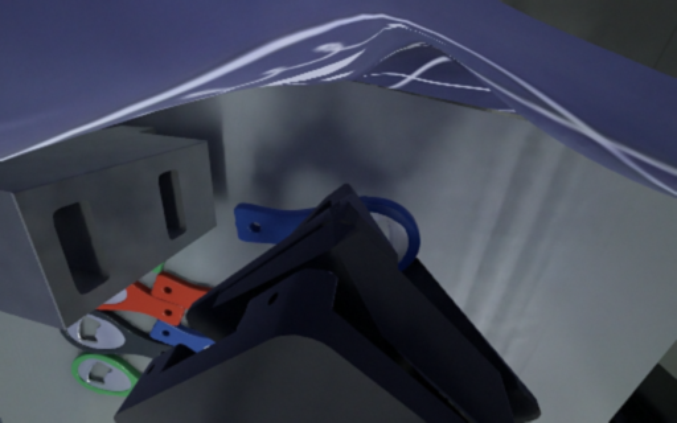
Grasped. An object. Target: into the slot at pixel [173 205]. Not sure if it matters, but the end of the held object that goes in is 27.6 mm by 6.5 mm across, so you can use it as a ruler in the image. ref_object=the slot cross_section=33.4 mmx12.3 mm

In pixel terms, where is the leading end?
(236, 221)
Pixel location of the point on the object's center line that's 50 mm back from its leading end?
(329, 235)
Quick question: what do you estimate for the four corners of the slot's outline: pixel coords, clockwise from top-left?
(156, 174), (177, 167), (187, 231), (169, 242)
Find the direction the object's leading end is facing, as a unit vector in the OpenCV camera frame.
[-0.99, -0.14, 0.09]
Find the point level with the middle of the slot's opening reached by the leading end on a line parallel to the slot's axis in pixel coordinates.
(200, 215)
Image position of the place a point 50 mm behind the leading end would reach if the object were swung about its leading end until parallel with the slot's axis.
(327, 237)
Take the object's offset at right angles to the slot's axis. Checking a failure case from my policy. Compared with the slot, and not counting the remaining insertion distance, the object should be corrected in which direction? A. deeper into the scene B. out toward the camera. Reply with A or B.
B
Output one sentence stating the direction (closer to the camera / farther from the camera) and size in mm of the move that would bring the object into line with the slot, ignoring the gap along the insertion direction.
Move it 21.5 mm closer to the camera.
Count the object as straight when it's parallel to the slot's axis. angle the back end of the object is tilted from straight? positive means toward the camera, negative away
-7°
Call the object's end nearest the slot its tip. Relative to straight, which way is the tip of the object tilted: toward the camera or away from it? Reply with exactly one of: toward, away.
toward
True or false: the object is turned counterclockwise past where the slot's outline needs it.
True
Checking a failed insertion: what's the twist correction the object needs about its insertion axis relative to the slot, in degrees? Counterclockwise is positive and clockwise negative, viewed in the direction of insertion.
-11°
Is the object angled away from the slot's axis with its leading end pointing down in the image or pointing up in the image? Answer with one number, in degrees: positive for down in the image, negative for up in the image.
2
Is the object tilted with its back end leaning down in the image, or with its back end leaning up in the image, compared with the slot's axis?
up
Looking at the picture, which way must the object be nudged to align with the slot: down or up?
Up
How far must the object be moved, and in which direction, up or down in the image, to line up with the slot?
2.5 mm up
